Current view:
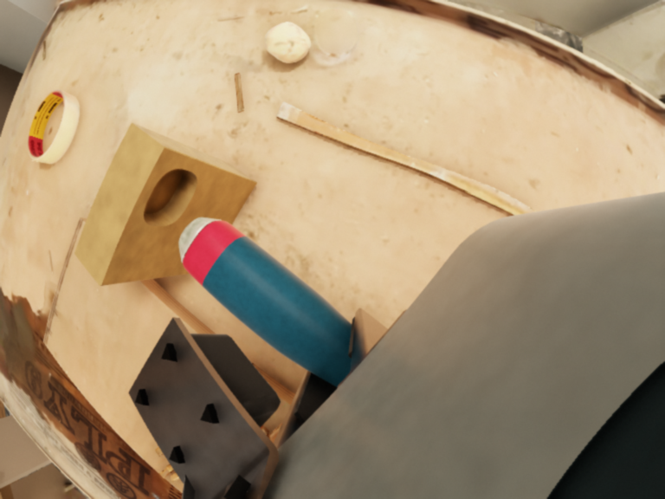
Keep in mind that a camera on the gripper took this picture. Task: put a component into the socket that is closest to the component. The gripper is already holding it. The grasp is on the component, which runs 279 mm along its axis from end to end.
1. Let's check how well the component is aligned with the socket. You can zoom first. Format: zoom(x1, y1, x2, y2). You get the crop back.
zoom(30, 120, 300, 390)
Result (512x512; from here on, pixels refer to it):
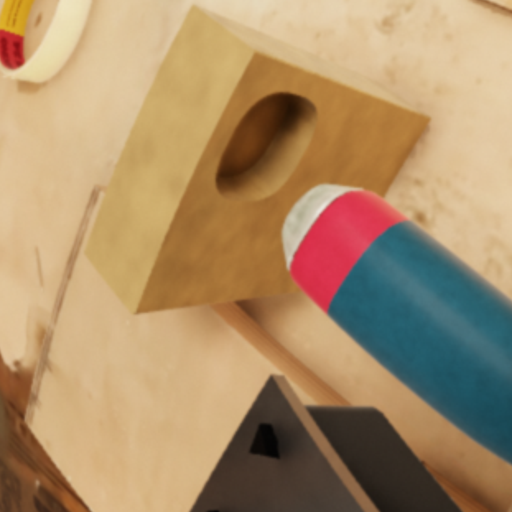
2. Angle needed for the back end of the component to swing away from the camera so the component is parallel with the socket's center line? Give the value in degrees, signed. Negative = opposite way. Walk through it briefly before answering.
If it were straight, the component would be seen about 59° from end-on
It's seen about 68° from end-on
Its back end leans 68 - 59 = 9° farther from the camera, so its leading end points closer to the camera
Answer: -9
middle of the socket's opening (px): [268, 148]
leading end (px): [303, 209]
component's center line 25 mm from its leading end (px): [371, 269]
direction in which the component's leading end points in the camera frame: [-0.78, -0.62, 0.02]
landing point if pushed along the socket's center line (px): [256, 168]
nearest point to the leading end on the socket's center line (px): [316, 188]
